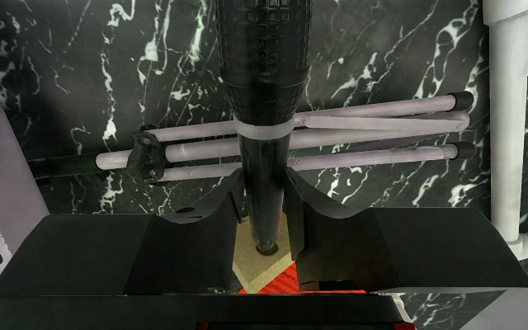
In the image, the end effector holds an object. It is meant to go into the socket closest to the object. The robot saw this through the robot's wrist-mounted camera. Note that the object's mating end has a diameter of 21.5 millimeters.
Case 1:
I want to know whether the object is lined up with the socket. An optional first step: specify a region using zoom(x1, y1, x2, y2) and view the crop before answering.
zoom(230, 180, 330, 280)
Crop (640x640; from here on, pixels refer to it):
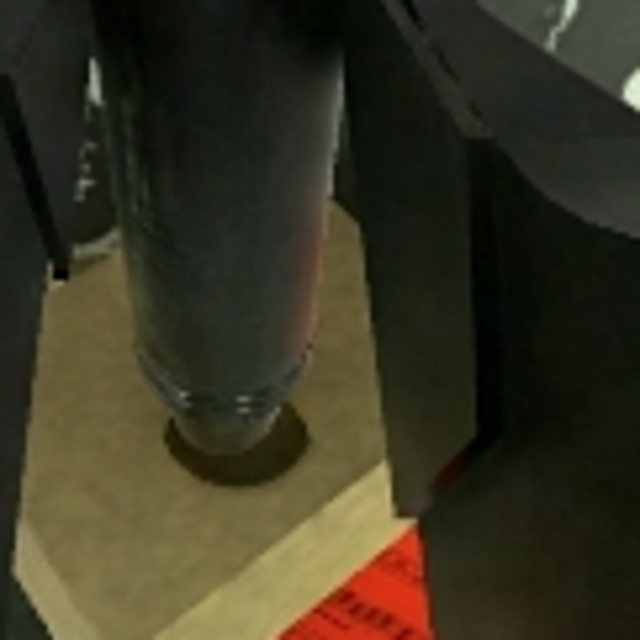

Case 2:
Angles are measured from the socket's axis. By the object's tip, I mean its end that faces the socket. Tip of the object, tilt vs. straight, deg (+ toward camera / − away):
-5.0°

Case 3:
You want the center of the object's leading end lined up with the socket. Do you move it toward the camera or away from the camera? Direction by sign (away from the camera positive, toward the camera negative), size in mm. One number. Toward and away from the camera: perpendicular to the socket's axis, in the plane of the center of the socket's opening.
-0.1
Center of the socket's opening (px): (236, 414)
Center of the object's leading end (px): (223, 409)
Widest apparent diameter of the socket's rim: 154 px
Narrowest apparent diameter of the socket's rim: 140 px
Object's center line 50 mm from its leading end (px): (221, 243)
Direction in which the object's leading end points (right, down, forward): [0.01, 0.76, 0.65]
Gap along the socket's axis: 1.6 mm
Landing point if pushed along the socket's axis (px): (223, 414)
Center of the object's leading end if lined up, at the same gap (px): (236, 409)
